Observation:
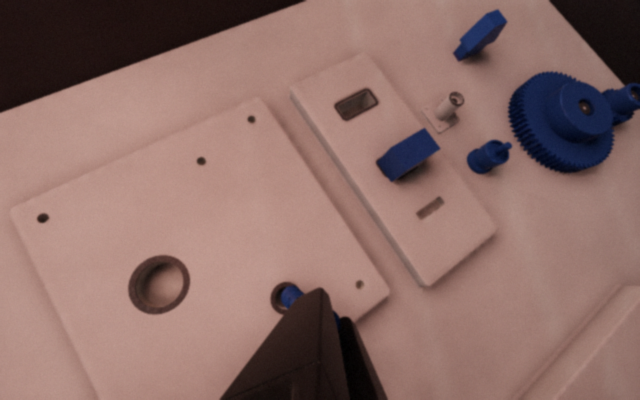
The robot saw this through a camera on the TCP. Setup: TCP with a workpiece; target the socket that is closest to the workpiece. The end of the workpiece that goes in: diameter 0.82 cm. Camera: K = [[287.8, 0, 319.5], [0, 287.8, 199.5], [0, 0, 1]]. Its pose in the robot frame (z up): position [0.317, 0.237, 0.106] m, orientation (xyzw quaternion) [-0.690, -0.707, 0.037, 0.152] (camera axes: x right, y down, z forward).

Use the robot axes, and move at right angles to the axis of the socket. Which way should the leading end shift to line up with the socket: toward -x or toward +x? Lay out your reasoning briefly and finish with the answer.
Move to the right ≈ -1.3 mm, along [0.00, 1.00, 0.00]
Move toward the bottom of the picture ≈ 1.3 mm, along [1.00, 0.00, 0.00]
x: -1.3 × 0.0 + 1.3 × 1.0 = 1.3 mm
Answer: +x
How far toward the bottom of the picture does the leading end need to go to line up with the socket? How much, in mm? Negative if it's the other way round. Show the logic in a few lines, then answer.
Leading end at (290, 295), socket at (286, 298)
Gap along the axis ≈ 4.6 mm
Pushed straight in, it lands at (289, 294)
Its miss has a component of 3.4 px toward the top of the picture
Scale that way ≈ 2.58 px/mm
Offset = 3.4 / 2.58 = 1.3 mm
Answer: 1.3
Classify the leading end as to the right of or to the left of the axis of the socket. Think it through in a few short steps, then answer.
Leading end at (290, 295), socket at (286, 298)
Gap along the axis ≈ 4.6 mm
Pushed straight in, it lands at (289, 294)
Its miss has a component of 3.1 px to the right
Scale that way ≈ 2.46 px/mm
Offset = 3.1 / 2.46 = 1.3 mm
Answer: Right
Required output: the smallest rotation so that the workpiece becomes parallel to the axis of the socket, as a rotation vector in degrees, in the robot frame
[19, -20, 0]
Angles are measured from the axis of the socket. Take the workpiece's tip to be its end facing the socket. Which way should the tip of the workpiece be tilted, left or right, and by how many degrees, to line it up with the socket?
Right, 19 degrees
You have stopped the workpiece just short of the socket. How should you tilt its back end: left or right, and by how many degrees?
Left, 19°
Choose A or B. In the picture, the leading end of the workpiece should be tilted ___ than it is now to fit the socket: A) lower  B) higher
A
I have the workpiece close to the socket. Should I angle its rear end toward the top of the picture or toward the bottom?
Top
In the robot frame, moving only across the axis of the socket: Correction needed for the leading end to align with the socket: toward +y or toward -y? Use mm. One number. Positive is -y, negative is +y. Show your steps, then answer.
Move to the right ≈ -1.3 mm, along [0.00, 1.00, 0.00]
Move toward the bottom of the picture ≈ 1.3 mm, along [1.00, 0.00, 0.00]
y: -1.3 × 1.0 + 1.3 × 0.0 = -1.3 mm
Answer: 1.3
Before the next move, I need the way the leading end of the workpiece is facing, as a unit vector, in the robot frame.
[-0.33, -0.32, -0.89]
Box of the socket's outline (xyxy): [275, 286, 297, 309]
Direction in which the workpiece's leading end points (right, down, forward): [-0.46, -0.10, 0.88]
